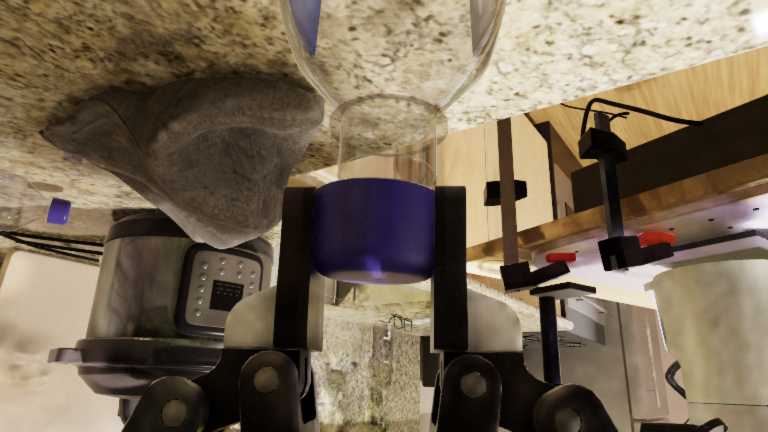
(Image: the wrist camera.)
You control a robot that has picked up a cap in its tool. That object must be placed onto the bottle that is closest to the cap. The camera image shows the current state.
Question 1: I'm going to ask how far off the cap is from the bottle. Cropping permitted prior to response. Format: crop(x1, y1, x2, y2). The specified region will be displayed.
crop(260, 80, 480, 300)
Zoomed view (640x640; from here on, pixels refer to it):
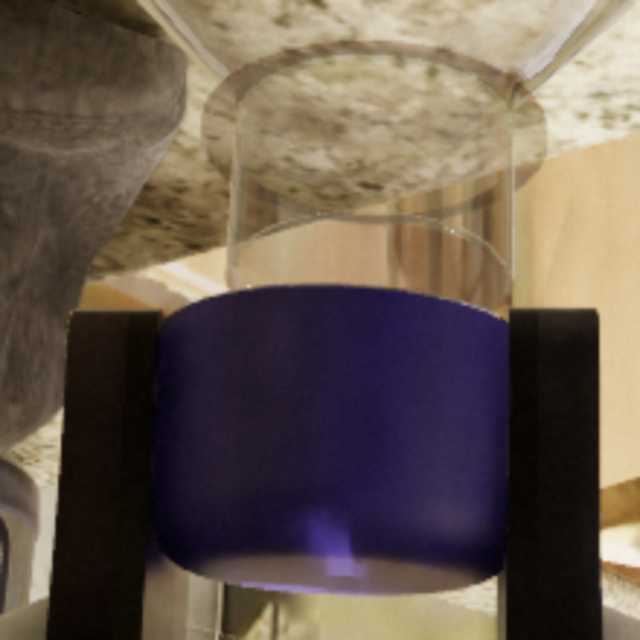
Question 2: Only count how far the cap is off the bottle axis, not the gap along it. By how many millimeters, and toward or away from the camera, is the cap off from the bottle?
2 mm toward the camera.
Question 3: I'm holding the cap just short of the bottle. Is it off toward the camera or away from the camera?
It's off toward the camera.
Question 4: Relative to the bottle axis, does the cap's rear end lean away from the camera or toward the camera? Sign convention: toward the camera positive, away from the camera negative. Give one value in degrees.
-4.2
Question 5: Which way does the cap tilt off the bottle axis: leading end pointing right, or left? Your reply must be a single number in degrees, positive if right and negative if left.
0.5
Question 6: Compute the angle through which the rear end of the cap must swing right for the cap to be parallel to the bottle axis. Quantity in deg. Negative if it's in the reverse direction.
0.5
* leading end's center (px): (344, 341)
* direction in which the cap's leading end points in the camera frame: [0.04, -0.97, 0.26]
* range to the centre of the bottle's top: 13.1 cm
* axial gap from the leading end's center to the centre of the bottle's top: 6 mm
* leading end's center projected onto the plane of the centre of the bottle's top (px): (346, 273)
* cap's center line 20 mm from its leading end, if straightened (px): (335, 572)
